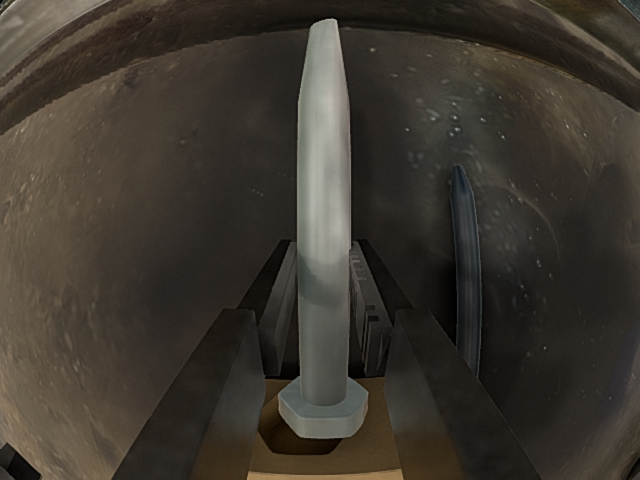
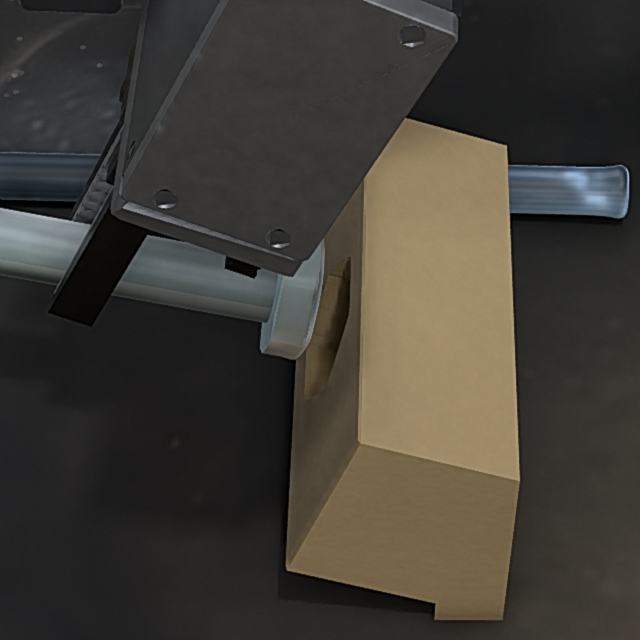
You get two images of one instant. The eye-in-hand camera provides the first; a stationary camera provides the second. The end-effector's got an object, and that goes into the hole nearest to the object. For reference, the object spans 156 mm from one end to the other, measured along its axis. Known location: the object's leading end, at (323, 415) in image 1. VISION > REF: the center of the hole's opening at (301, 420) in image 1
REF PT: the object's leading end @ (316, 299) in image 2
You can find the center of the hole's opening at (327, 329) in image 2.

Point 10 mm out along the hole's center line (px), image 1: (300, 404)
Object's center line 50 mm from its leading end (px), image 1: (324, 301)
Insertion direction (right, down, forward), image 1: [0.02, 0.98, 0.18]
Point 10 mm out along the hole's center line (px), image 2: (292, 320)
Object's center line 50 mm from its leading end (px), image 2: (134, 266)
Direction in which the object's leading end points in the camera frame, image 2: [0.98, 0.18, 0.13]
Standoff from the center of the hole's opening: 4 mm
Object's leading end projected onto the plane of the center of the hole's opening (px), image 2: (329, 302)
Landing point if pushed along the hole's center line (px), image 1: (323, 421)

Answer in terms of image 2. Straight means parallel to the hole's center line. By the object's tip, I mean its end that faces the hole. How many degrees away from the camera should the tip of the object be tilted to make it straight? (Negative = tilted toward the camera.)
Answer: 5°

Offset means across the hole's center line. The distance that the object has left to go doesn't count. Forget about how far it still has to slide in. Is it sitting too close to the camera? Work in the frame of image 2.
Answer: No

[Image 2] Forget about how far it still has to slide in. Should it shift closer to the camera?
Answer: Yes

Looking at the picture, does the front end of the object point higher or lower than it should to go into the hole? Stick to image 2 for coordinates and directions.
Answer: higher

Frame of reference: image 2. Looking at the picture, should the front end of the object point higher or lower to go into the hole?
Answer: lower

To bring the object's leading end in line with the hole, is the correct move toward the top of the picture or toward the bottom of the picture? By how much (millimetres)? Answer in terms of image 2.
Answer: Down, 7 mm

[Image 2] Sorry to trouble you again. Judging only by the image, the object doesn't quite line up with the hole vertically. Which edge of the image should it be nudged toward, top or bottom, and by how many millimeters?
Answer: Bottom, 7 mm
